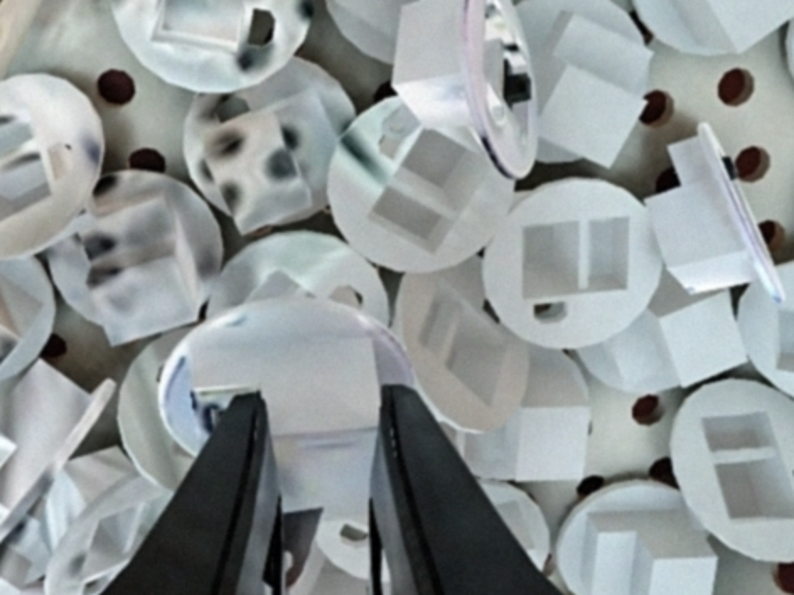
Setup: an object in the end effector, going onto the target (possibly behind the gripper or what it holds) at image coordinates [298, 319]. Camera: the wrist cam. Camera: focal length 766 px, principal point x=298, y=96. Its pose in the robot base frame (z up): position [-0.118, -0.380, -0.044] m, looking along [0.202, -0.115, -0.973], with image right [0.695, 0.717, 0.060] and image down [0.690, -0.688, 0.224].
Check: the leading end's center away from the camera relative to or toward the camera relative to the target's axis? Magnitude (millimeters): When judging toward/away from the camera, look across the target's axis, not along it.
Toward, 11 mm

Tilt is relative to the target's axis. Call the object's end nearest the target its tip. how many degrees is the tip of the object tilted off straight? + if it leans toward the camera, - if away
+15.5°

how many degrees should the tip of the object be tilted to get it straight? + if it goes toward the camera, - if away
-15.5°

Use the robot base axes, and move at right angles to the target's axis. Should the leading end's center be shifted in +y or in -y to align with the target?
-y

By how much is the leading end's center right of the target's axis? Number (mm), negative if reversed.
-3

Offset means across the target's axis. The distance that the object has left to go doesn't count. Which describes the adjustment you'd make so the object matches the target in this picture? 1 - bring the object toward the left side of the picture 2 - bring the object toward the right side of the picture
2

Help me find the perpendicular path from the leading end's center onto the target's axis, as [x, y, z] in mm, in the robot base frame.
[10.0, -4.5, 0.0]

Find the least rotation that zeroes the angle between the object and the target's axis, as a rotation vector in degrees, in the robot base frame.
[-10, -11, 0]

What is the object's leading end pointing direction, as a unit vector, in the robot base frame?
[-0.20, 0.18, -0.96]

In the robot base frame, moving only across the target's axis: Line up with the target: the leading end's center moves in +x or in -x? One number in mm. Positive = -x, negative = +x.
-10
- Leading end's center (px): x=286, y=382
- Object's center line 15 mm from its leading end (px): x=293, y=485
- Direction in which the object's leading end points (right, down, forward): [-0.07, -0.48, 0.88]
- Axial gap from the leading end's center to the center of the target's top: 35 mm
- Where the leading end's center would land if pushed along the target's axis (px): x=277, y=267
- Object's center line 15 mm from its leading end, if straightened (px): x=292, y=459
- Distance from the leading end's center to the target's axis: 11 mm
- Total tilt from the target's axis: 15.5°
